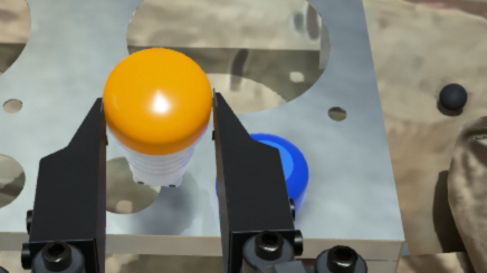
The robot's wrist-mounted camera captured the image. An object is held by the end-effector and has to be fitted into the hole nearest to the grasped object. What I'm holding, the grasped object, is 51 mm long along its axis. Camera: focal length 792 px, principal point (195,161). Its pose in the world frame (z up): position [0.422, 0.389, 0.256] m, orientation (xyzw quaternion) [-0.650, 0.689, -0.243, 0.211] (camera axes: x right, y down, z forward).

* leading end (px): (158,170)
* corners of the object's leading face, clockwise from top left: (138,150), (183,155), (179,189), (133,185)
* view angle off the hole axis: 36°
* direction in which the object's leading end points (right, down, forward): [-0.04, 0.40, 0.91]
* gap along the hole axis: 3.1 mm
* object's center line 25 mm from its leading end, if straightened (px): (157,115)
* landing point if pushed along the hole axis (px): (158,176)
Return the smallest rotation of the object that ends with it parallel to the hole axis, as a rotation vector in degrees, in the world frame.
[0, 14, 0]
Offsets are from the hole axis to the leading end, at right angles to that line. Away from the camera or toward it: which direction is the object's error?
Away from the camera.
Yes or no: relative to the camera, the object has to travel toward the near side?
Yes
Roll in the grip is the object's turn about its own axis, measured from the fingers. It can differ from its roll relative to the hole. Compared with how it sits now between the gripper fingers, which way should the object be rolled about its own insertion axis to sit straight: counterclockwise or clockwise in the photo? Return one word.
counterclockwise
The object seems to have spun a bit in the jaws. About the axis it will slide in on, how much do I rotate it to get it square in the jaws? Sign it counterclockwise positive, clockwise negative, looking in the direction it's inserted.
8°
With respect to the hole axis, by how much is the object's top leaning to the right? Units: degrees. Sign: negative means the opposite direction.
0
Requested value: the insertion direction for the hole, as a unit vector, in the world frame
[0.00, 0.00, -1.00]
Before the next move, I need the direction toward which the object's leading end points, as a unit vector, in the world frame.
[0.24, 0.00, -0.97]
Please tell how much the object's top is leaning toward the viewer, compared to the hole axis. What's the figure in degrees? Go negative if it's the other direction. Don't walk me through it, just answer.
14
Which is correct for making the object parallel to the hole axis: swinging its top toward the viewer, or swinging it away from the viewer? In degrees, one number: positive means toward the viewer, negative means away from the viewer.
-14
